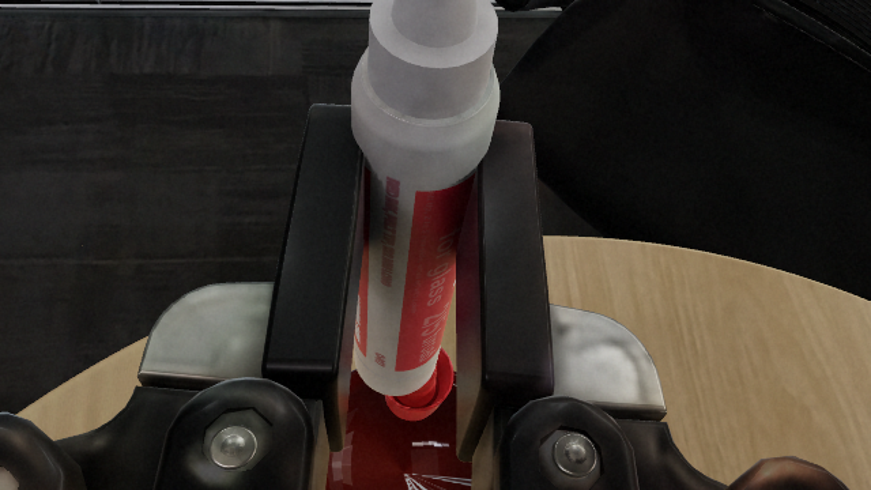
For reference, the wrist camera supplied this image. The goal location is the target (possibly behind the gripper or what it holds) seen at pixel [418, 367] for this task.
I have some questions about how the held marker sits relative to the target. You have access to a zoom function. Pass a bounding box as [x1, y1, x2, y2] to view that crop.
[320, 300, 460, 440]
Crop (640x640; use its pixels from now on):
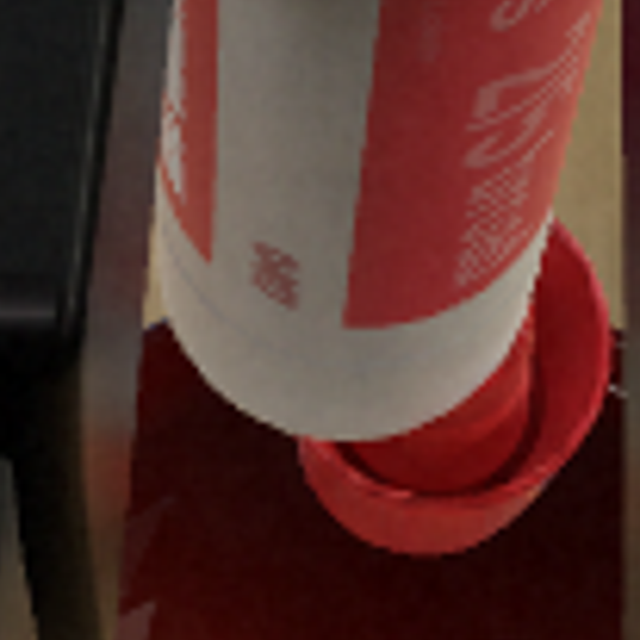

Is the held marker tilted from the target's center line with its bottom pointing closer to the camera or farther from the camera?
Closer

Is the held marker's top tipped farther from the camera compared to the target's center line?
Yes

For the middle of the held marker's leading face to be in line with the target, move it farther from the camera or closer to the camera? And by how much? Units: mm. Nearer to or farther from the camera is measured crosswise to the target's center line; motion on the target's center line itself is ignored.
Farther, 2.9 mm

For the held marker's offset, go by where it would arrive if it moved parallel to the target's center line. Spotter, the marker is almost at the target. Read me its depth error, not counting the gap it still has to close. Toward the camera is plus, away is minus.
+2.9 mm

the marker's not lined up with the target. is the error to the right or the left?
to the left

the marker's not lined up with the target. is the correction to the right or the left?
to the right

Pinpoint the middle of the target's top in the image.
(449, 312)

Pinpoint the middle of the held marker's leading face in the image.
(346, 264)

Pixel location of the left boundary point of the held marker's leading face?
(161, 237)

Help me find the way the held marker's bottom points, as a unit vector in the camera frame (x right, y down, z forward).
[-0.09, 0.47, 0.88]

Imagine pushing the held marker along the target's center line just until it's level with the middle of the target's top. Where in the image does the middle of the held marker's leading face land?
(338, 349)

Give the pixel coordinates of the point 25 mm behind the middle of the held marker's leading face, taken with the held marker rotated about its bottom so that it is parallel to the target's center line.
(361, 91)
